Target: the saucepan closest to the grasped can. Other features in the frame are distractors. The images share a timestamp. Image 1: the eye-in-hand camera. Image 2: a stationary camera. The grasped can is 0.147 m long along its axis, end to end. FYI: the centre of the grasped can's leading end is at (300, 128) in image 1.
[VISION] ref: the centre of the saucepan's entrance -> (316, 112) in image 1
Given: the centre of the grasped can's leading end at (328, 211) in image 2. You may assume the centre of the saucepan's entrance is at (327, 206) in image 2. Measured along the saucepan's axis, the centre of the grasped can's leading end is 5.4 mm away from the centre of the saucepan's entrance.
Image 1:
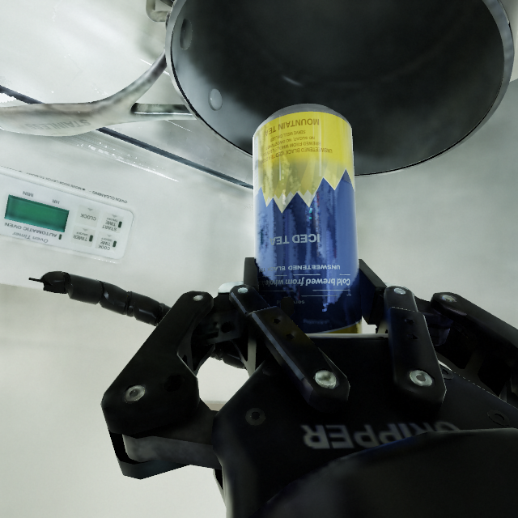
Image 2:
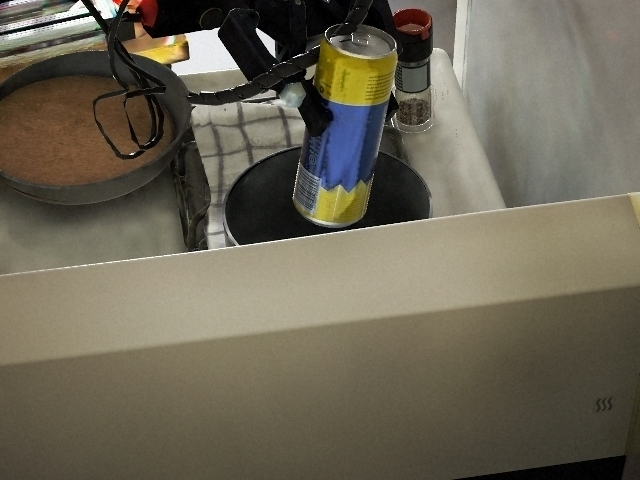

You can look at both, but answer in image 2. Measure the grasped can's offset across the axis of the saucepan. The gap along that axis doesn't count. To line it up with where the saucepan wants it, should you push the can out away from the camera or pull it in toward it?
Push out

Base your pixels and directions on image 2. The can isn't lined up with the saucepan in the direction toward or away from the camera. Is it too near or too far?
Too near

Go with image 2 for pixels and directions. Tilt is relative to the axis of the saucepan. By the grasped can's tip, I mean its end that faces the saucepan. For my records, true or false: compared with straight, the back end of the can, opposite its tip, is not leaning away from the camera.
False
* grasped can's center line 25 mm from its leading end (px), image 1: (301, 169)
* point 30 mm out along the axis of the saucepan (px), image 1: (306, 162)
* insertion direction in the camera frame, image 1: [0.22, -0.97, 0.09]
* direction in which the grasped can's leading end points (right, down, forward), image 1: [-0.01, -0.99, 0.11]
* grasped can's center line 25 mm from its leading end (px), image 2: (333, 184)
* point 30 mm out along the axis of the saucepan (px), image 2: (326, 176)
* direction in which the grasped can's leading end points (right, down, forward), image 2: [-0.16, 0.82, 0.55]
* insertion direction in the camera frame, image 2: [0.02, 0.74, 0.67]
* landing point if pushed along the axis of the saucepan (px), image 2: (328, 216)
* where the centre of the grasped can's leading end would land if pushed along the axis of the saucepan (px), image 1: (302, 120)

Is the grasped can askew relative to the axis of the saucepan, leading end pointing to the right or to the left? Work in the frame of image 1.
left
